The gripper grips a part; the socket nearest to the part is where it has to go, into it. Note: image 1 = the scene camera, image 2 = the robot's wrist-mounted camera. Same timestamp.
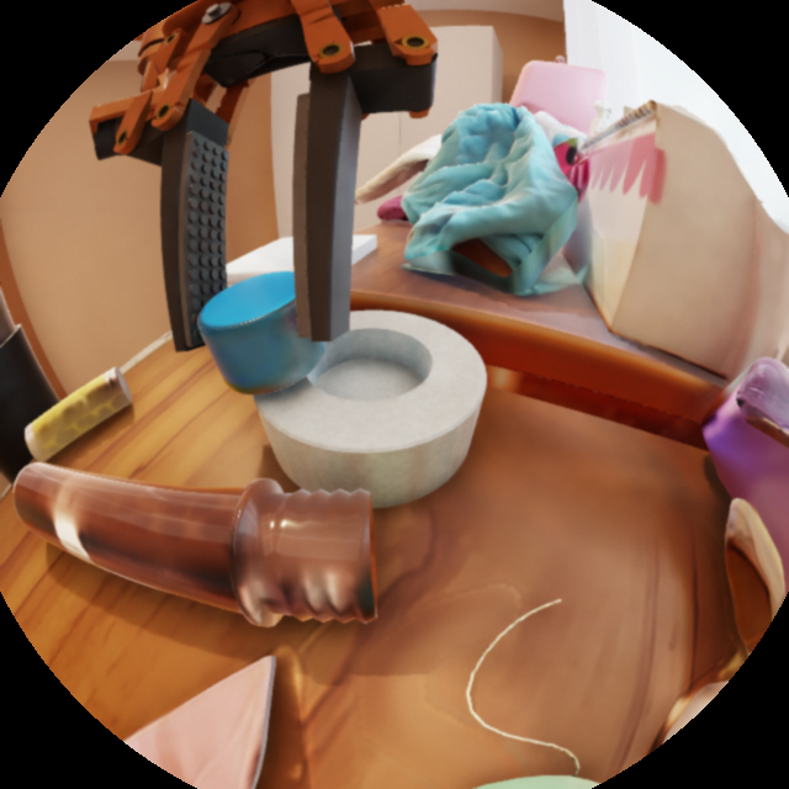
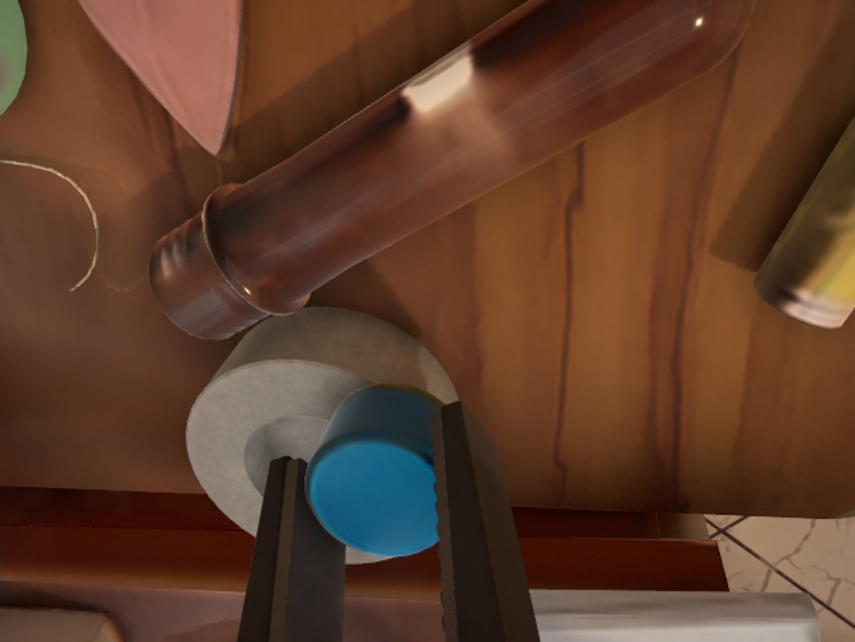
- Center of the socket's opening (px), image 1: (368, 358)
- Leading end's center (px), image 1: (273, 356)
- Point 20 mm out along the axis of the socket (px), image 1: (366, 294)
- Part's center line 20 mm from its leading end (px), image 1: (252, 296)
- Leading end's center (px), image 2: (397, 441)
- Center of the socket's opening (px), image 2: (314, 473)
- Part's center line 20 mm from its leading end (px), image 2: (378, 498)
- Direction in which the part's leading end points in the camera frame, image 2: [0.15, -0.42, 0.90]
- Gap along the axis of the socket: 2.9 mm
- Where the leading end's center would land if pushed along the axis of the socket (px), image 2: (399, 433)
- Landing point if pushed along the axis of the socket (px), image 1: (275, 364)
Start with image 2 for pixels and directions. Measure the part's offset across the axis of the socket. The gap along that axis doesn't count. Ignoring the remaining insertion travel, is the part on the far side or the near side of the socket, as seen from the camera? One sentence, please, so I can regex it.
It is on the near side.
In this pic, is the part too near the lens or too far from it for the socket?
Too near
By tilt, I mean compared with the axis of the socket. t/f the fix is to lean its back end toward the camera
false
